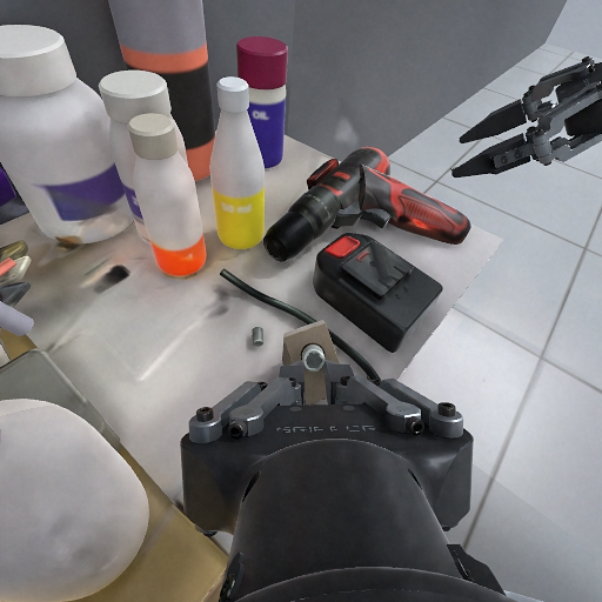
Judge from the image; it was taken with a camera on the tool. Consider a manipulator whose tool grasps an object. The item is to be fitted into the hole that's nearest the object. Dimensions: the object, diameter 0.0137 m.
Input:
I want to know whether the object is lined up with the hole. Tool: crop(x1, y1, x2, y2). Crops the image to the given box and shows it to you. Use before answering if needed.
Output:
crop(240, 280, 360, 400)
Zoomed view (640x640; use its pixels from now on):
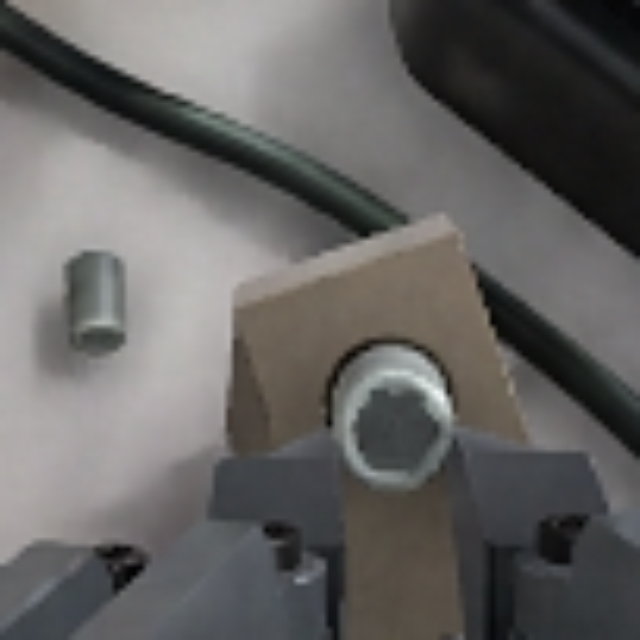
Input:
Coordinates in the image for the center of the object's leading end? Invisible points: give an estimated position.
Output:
(389, 401)
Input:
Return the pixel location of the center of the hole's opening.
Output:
(389, 402)
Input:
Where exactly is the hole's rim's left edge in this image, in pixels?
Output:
(322, 402)
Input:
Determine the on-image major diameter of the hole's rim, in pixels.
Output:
133 px
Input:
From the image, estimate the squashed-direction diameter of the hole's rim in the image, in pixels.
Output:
131 px
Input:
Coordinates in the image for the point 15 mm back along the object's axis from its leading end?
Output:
(393, 427)
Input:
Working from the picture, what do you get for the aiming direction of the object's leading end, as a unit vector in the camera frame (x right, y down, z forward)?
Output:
[0.01, -0.06, 1.00]
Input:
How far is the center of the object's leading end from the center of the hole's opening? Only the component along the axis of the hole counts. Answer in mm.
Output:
Unclear from nearly end-on: probably 0 to 15 mm. A side view would settle it.
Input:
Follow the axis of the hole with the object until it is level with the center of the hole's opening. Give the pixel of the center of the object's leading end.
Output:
(386, 390)
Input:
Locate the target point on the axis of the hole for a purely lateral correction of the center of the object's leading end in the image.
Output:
(392, 413)
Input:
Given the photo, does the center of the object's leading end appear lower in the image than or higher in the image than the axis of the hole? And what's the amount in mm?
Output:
Higher, 1.5 mm
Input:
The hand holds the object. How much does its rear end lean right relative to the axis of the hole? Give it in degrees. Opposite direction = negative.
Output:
-1
